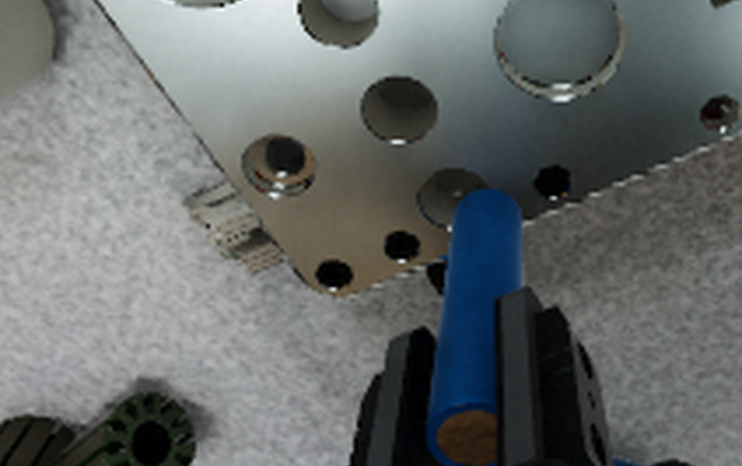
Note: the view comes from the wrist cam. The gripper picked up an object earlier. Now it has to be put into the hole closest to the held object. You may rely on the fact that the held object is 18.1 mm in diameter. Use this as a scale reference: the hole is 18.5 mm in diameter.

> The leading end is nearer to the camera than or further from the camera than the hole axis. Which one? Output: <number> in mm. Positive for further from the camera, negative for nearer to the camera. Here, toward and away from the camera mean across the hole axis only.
+3
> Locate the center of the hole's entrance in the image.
(454, 199)
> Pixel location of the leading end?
(487, 216)
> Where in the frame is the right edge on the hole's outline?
(489, 201)
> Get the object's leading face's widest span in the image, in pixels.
68 px
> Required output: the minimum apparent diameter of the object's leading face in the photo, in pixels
57 px
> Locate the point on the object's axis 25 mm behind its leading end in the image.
(483, 284)
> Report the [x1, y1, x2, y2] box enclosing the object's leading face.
[453, 187, 521, 244]
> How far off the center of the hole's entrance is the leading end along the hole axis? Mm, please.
2 mm
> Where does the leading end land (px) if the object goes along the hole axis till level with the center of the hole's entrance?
(488, 211)
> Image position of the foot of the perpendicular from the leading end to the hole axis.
(453, 203)
